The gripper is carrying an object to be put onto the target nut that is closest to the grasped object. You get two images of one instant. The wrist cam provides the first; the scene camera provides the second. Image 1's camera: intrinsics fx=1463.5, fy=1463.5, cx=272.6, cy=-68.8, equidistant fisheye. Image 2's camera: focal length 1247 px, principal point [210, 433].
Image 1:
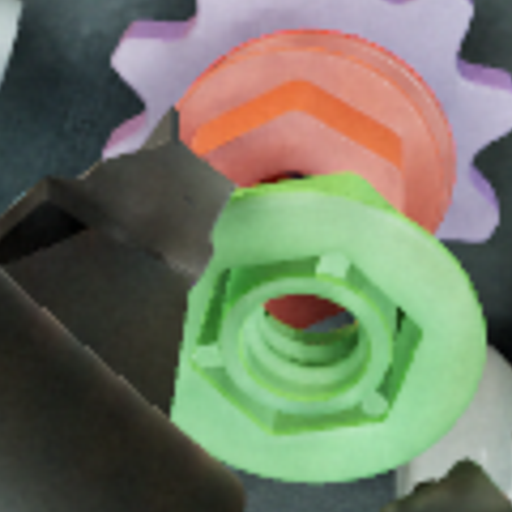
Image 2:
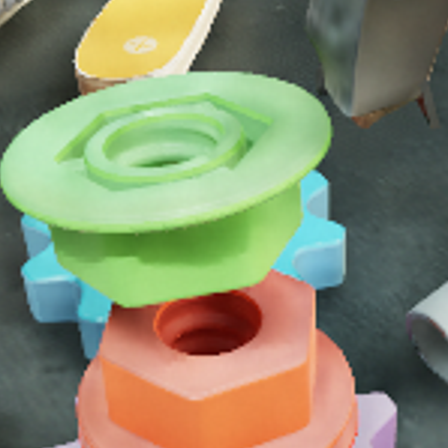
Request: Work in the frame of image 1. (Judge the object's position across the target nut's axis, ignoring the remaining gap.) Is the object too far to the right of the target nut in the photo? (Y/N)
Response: Y
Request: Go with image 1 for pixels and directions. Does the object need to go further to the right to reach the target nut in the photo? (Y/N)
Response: N
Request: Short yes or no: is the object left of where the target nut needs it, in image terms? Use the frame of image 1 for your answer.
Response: No
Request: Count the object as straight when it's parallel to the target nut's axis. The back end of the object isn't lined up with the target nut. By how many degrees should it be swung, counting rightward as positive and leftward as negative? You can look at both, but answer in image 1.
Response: +2.6°
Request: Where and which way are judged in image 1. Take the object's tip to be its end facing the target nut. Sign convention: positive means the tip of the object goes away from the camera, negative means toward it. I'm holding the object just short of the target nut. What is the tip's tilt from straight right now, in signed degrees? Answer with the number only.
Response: -7.3
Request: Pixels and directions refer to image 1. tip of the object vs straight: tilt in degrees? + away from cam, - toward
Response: -7.3°
